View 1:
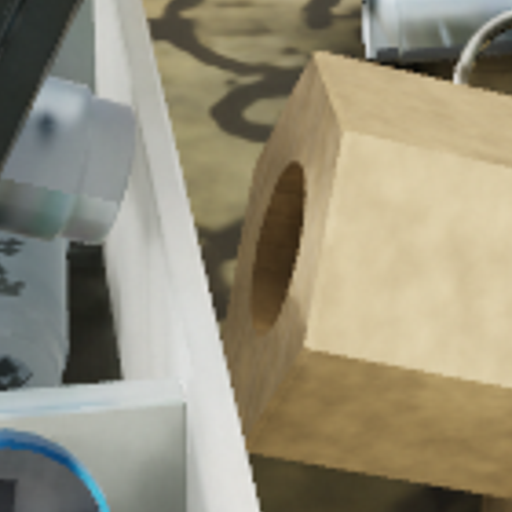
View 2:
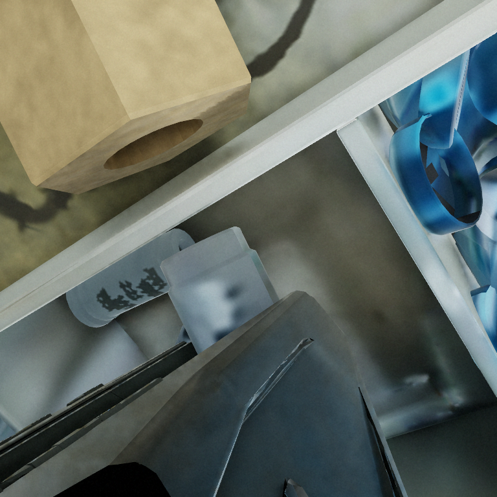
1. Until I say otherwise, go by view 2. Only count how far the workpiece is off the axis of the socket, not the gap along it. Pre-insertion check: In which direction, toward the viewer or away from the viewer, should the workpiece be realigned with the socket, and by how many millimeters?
Away from the viewer, 4.9 mm
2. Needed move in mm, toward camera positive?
-4.9 mm
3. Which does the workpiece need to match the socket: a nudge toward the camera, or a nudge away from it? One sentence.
It needs a nudge away from the camera.
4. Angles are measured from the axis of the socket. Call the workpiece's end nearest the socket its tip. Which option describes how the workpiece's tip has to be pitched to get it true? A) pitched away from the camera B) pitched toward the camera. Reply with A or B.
B
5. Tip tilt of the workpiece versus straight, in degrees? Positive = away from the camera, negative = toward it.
+3.4°
